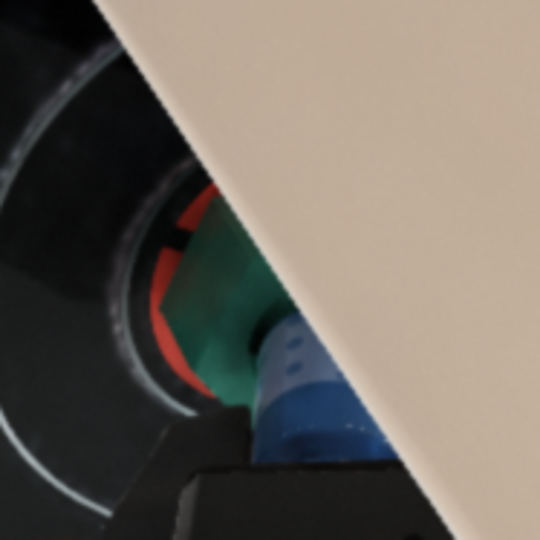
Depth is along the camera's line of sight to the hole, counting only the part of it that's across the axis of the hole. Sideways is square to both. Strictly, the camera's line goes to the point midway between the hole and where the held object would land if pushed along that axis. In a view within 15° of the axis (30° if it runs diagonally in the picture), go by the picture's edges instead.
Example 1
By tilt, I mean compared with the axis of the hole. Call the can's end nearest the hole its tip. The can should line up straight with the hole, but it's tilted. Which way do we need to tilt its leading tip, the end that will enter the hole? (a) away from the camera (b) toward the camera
b
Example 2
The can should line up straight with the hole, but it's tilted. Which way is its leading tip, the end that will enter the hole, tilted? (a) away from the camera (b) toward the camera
a
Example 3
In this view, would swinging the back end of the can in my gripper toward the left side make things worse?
Yes
